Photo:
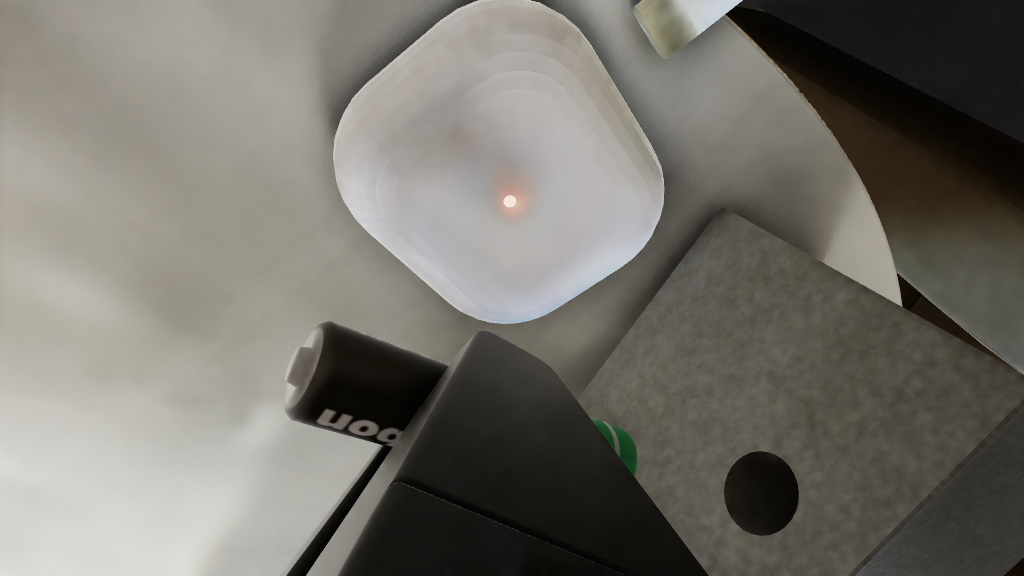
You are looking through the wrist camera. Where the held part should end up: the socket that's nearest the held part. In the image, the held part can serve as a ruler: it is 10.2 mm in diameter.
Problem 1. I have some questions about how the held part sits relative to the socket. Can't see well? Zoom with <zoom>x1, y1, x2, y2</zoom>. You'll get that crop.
<zoom>500, 246, 830, 576</zoom>
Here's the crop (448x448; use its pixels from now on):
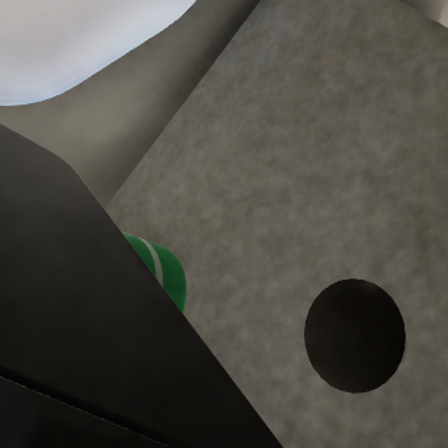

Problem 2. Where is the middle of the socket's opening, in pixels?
(352, 334)

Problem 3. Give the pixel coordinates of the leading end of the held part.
(151, 297)

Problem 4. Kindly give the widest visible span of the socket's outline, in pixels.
114 px

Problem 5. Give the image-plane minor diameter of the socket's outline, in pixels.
101 px

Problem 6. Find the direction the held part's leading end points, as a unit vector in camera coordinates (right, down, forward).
[0.79, 0.37, 0.49]

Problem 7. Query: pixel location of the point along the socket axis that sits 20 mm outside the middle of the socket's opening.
(243, 294)

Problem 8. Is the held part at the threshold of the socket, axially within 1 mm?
no

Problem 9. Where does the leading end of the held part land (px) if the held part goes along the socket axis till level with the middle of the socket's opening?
(339, 360)

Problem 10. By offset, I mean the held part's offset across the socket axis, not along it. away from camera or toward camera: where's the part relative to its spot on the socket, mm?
away from camera, 0.8 mm

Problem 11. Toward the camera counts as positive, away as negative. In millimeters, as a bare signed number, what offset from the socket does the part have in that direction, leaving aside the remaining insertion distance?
-0.8

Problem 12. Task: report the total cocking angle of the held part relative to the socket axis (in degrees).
1°
